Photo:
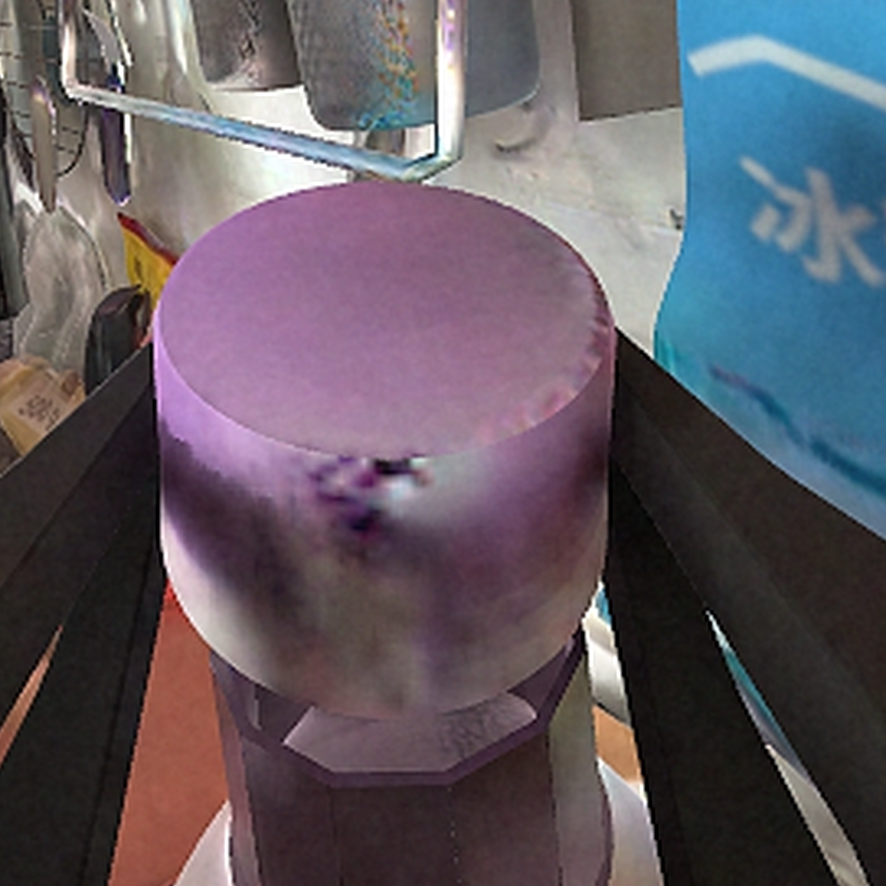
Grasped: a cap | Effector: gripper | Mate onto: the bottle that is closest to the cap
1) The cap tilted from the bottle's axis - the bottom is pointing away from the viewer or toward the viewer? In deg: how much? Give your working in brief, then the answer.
If it were straight, the cap would be seen about 56° from end-on
It's seen about 43° from end-on
Its top leans 56 - 43 = 13° toward the viewer, so its bottom points away from the viewer
Answer: 13° away

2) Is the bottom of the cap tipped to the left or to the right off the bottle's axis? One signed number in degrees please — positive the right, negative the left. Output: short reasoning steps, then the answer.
Bottom at (381, 493)
20 mm back along its center line: (381, 347)
If it were straight, that would be at (362, 326)
The difference has a component of 16.3 px to the right
At about 9.27 px/mm, that's 16.3 / 9.27 = 1.8 mm
Its top leans asin(1.8 / 20) = 5° that way, so its bottom points to the left
Answer: -5

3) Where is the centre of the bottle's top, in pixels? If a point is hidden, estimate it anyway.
(396, 613)
